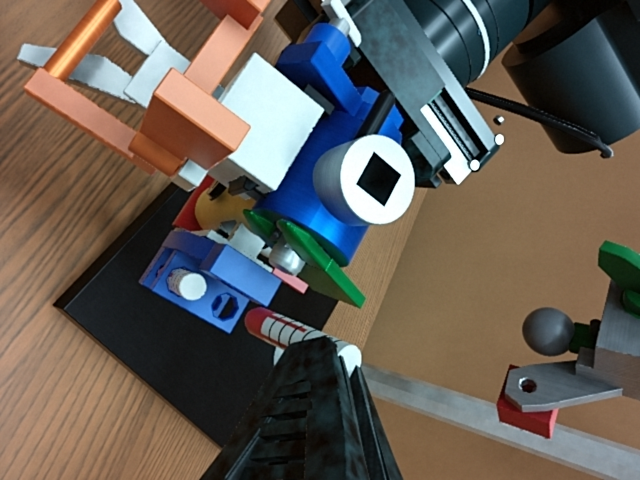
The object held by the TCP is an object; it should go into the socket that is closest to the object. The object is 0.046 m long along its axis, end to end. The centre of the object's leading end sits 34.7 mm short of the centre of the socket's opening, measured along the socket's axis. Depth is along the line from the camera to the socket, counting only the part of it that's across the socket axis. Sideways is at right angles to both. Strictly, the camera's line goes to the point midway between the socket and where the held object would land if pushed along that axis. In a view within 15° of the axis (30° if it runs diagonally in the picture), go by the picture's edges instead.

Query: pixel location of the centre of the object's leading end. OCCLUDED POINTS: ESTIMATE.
[253, 318]

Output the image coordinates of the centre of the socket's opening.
[224, 306]

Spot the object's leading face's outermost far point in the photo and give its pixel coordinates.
[262, 322]

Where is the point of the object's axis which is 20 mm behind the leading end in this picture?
[288, 335]

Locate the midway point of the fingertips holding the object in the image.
[321, 346]

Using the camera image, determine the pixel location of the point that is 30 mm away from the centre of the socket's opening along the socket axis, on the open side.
[252, 319]

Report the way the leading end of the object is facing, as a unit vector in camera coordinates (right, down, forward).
[-0.63, -0.11, 0.77]

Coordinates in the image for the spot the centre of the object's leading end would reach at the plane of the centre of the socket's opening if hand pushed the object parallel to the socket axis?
[221, 304]

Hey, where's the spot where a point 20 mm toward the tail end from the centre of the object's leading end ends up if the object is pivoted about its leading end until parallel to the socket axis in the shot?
[278, 329]

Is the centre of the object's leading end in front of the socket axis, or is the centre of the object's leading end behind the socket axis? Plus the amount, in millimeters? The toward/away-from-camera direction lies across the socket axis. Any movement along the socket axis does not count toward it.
in front, 2 mm

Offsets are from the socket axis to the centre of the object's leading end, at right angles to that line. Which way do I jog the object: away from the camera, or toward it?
away

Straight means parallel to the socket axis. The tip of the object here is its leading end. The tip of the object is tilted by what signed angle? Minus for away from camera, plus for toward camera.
+11.6°

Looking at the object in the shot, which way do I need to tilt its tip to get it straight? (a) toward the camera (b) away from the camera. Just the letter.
b
